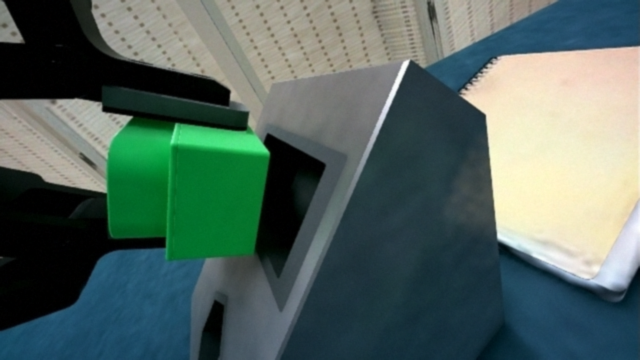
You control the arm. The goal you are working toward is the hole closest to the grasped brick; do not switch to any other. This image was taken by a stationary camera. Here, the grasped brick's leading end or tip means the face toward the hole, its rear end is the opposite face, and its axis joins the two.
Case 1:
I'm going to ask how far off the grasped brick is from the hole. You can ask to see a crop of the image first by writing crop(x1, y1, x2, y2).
crop(60, 80, 340, 360)
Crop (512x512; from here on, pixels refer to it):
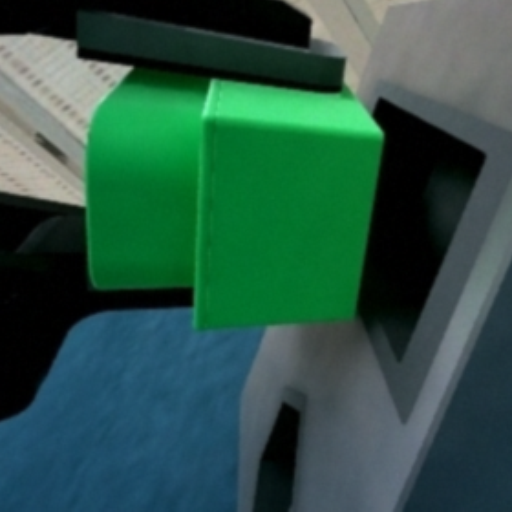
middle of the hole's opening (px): (386, 194)
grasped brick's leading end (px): (336, 161)
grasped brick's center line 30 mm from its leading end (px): (164, 148)
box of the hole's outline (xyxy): [333, 96, 487, 366]
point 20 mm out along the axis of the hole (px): (282, 163)
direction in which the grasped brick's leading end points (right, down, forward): [0.90, 0.06, 0.44]
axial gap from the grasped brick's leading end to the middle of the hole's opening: 9.2 mm
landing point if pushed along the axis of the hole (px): (377, 174)
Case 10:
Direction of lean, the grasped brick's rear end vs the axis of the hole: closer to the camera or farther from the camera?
farther
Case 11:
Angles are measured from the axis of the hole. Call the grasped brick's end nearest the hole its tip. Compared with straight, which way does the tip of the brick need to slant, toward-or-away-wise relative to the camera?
Away from the camera
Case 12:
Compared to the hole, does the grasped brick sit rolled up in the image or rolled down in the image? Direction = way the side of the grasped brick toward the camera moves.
down
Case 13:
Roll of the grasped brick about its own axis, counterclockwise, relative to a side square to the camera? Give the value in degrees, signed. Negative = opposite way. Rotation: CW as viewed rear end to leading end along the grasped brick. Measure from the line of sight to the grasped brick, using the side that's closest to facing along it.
-19.7
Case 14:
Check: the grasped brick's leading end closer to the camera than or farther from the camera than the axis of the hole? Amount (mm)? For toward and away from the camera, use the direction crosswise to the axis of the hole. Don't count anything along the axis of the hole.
farther, 9.6 mm
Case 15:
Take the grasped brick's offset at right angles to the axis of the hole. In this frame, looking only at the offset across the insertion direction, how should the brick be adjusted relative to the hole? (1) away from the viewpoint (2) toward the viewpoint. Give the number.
2
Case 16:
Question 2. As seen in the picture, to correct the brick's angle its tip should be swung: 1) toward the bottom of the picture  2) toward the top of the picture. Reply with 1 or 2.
1
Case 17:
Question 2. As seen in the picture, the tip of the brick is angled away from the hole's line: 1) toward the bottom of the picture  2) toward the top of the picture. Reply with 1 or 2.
2
